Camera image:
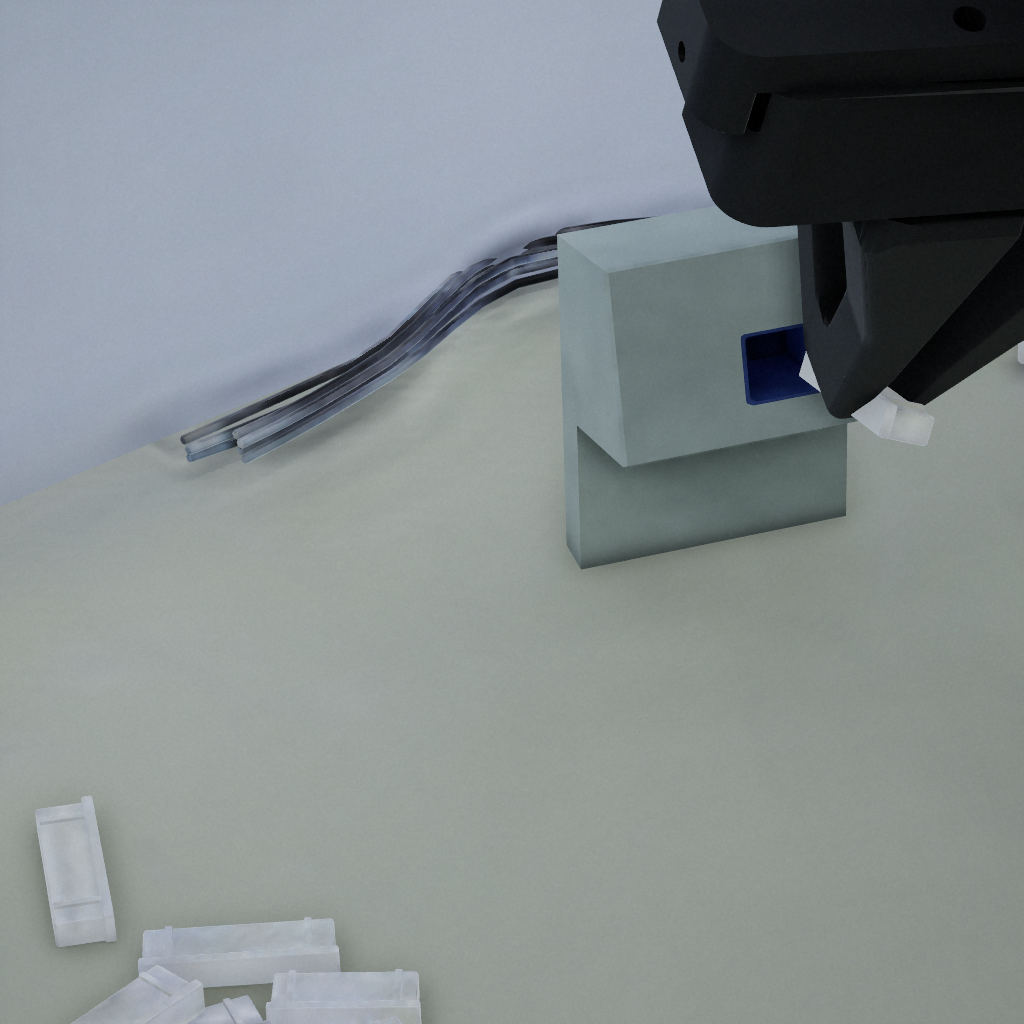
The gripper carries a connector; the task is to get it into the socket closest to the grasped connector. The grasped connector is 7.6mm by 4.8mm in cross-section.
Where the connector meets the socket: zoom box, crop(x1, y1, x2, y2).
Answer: crop(730, 240, 950, 460)
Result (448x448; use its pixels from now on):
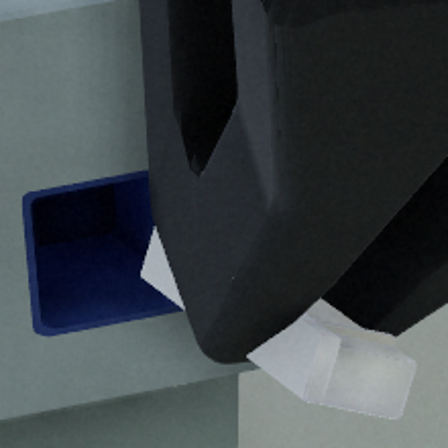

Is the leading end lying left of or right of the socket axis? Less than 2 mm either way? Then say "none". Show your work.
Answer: Leading end at [196, 255], socket at [120, 249]
Gap along the axis ≈ 7.1 mm
Pushed straight in, it lands at [160, 229]
Its miss has a component of 40.1 px right
Scale that way ≈ 13.44 px/mm
Offset = 40.1 / 13.44 = 3.0 mm
Answer: Right

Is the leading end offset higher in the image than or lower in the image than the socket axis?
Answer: Higher

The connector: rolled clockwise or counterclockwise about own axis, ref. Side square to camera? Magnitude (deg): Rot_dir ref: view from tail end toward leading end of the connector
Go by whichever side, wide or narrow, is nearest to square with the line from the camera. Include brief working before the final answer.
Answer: Across its leading end, its midline runs from [186, 288] to [206, 223]
Square to the camera, that would run from [175, 283] to [217, 227]
So it's rolled about 22° counterclockwise
Answer: 22° counterclockwise

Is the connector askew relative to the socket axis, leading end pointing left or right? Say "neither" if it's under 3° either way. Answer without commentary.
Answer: neither

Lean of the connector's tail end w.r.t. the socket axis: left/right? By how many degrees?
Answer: 0°

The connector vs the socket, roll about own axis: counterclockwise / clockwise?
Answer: Clockwise

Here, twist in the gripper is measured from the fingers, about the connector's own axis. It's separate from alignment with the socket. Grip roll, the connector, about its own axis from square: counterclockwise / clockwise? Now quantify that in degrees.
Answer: 16° clockwise

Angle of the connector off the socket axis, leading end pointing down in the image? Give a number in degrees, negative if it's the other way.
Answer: 0

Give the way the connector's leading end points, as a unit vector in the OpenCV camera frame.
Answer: [-0.28, -0.30, 0.91]

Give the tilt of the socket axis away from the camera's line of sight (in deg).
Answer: 25

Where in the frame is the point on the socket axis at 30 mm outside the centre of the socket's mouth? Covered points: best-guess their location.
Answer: [275, 364]

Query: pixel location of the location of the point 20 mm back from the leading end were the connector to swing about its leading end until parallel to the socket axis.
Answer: [302, 332]

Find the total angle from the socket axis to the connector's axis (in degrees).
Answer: 0
